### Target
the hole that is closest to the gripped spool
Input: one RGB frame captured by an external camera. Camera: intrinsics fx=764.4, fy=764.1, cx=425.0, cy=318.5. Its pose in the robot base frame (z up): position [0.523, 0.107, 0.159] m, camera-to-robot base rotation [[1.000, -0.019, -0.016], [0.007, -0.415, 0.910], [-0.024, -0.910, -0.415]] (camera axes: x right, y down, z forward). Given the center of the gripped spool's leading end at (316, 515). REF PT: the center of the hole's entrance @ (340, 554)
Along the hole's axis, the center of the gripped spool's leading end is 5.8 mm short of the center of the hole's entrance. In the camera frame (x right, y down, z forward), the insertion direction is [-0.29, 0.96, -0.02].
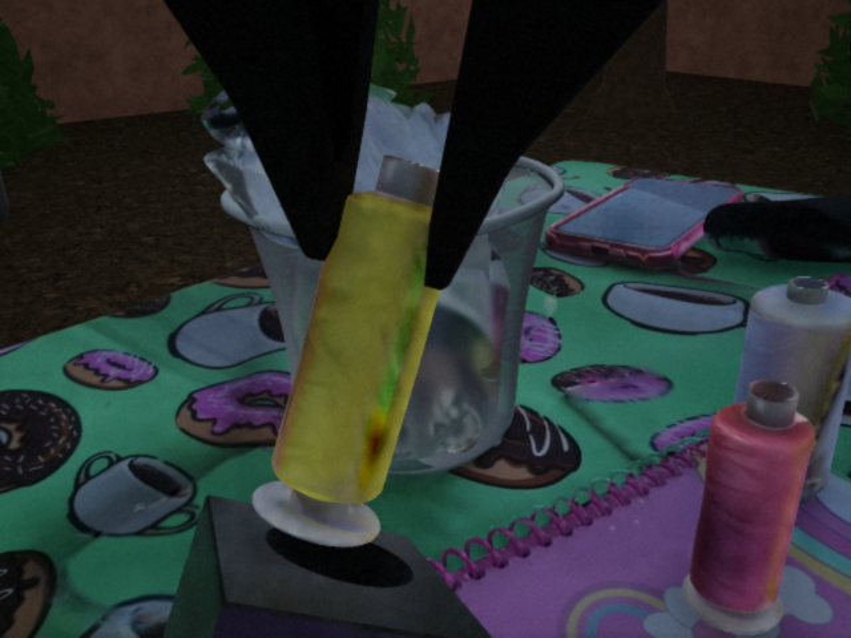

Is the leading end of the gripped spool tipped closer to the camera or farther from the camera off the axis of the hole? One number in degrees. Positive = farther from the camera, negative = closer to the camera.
8
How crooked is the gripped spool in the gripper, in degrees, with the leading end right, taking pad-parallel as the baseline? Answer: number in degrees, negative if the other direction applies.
-3
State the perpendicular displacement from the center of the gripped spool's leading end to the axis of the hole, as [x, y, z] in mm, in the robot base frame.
[5.7, 1.0, -2.6]
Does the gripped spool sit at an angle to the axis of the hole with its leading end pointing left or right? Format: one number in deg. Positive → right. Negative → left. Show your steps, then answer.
Leading end at (316, 515)
50 mm back along its center line: (393, 240)
If it were straight, that would be at (398, 243)
The difference has a component of 5.2 px left
At about 5.82 px/mm, that's 5.2 / 5.82 = 0.9 mm
Its back end leans asin(0.9 / 50) = 1° that way, so its leading end points right
So: 1
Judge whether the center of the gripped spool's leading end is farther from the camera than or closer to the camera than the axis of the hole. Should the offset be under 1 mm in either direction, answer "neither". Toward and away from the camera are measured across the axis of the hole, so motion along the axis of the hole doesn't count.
Closer
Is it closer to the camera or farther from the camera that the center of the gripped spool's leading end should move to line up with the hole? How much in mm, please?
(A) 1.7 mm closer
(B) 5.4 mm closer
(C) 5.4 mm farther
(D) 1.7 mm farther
D
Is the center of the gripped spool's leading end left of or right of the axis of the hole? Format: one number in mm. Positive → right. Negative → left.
-6.1
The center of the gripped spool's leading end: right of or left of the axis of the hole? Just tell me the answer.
Left
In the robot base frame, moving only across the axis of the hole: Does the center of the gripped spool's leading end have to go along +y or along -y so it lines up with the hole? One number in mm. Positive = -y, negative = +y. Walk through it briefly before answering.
Move right ≈ 6.1 mm, along [0.95, -0.08, -0.30]
Move farther from the camera ≈ 1.7 mm, along [-0.06, 0.91, -0.42]
y: 6.1 × -0.08 + 1.7 × 0.91 = 1.1 mm
So: -1.1
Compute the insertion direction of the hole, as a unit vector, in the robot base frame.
[-0.31, -0.42, -0.86]
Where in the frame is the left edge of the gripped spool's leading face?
(251, 497)
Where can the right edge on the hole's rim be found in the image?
(413, 575)
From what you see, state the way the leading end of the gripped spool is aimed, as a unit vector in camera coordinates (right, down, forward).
[-0.28, 0.95, 0.13]
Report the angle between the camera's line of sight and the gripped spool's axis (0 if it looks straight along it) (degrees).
67°
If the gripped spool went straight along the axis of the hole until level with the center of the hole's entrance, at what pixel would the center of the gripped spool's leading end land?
(306, 547)
